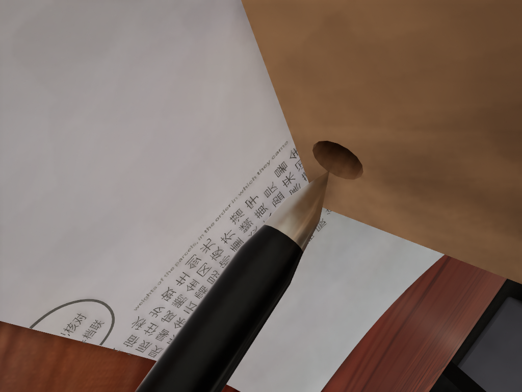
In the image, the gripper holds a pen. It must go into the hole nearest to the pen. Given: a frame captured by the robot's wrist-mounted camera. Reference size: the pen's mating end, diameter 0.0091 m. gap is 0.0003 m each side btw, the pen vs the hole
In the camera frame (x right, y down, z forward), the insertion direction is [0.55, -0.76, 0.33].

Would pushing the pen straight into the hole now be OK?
Yes. It's lined up and straight, so slide it straight in.
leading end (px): [329, 170]
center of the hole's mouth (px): [337, 160]
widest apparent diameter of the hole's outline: 56 px
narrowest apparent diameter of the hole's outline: 29 px
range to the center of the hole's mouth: 6.4 cm
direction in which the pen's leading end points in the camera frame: [0.57, -0.77, 0.30]
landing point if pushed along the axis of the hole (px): [335, 161]
